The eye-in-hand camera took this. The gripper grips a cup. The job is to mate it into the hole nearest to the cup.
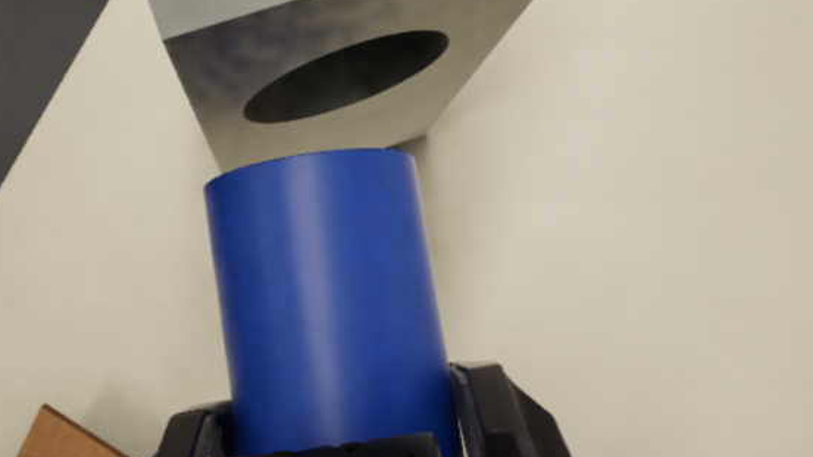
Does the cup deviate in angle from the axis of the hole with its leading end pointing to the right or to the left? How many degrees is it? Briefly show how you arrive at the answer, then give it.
Leading end at (309, 175)
50 mm back along its center line: (342, 388)
If it were straight, that would be at (382, 376)
The difference has a component of 41.0 px to the left
At about 4.34 px/mm, that's 41.0 / 4.34 = 9.4 mm
Its back end leans asin(9.4 / 50) = 11° that way, so its leading end points to the right
=> right, 11°
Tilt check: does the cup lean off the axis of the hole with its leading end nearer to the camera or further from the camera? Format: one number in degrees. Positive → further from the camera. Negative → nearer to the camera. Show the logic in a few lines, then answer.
If it were straight, the cup would be seen about 81° from end-on
It's seen about 79° from end-on
Its back end leans 81 - 79 = 2° nearer to the camera, so its leading end points further from the camera
=> 2
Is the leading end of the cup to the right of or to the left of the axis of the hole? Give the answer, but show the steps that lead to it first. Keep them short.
Leading end at (309, 175), hole at (346, 80)
Gap along the axis ≈ 19.6 mm
Pushed straight in, it lands at (282, 99)
Its miss has a component of 67.2 px to the left
Scale that way ≈ 4.14 px/mm
Offset = 67.2 / 4.14 = 16.2 mm
=> left
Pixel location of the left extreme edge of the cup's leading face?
(205, 192)
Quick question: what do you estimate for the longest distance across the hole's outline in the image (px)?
220 px
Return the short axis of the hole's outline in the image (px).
55 px
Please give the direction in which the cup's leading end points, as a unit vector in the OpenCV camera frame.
[-0.16, -0.98, 0.12]
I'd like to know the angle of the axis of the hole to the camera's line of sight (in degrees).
76°
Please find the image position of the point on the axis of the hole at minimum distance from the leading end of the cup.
(374, 155)
